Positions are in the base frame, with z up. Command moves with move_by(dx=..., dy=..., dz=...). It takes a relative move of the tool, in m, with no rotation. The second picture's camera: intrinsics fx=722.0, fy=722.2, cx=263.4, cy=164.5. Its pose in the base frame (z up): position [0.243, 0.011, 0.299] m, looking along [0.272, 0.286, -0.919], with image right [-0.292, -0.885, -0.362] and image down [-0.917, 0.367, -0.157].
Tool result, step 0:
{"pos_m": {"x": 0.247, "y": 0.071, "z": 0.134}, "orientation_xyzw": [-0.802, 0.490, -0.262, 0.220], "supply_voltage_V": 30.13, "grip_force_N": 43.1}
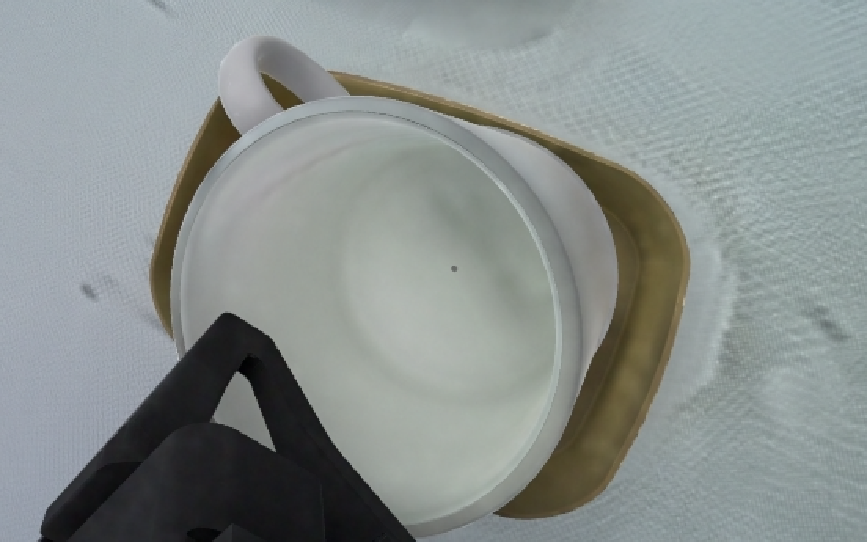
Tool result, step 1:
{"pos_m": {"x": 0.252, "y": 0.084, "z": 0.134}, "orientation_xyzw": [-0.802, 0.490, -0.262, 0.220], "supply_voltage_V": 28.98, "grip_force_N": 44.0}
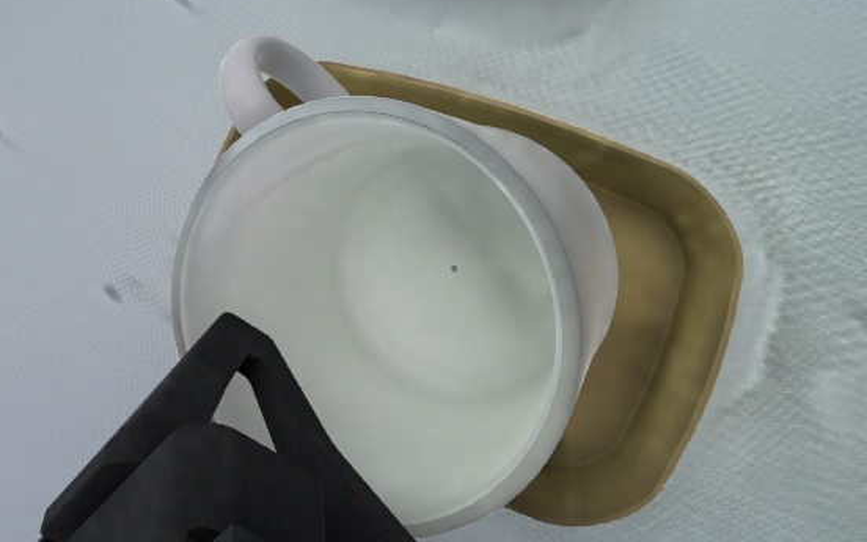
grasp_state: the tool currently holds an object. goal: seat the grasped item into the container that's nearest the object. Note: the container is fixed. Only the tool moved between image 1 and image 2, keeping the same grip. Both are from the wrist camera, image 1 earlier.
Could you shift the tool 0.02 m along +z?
move_by(dx=0.000, dy=0.000, dz=0.020)
